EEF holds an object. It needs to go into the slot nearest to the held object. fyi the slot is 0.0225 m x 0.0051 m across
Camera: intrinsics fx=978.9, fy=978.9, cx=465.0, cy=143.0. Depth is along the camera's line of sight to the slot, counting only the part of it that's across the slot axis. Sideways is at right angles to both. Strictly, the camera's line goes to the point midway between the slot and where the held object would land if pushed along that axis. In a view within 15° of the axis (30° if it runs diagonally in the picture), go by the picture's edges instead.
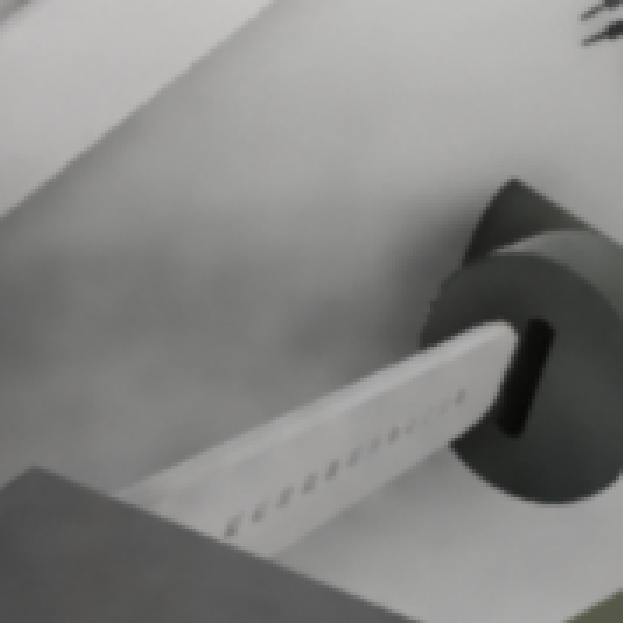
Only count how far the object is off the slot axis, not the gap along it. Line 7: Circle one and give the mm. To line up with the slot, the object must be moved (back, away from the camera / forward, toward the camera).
Forward, toward the camera, 1.4 mm
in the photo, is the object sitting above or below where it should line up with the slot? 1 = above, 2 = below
1
